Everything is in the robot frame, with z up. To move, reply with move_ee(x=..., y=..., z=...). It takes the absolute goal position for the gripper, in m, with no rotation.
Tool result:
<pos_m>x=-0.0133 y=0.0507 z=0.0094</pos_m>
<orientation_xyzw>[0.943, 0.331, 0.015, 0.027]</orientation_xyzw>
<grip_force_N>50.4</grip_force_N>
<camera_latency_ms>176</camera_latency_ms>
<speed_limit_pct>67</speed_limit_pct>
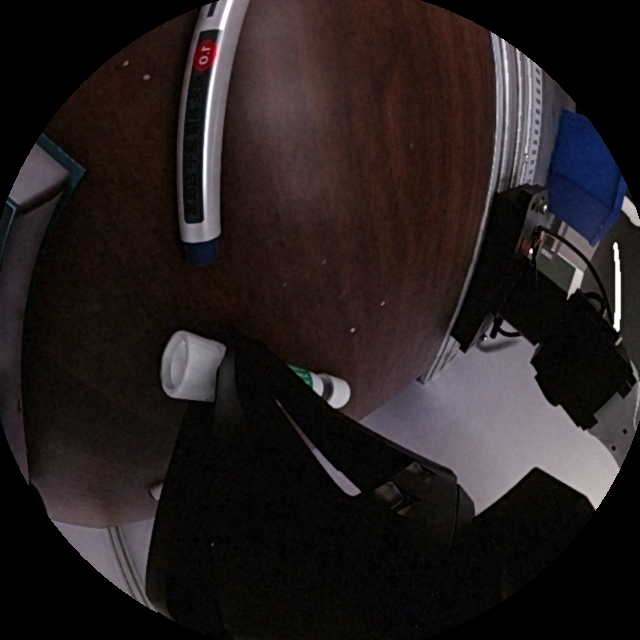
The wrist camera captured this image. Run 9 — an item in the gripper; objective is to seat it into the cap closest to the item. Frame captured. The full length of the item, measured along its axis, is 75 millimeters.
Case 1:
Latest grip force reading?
50.4 N
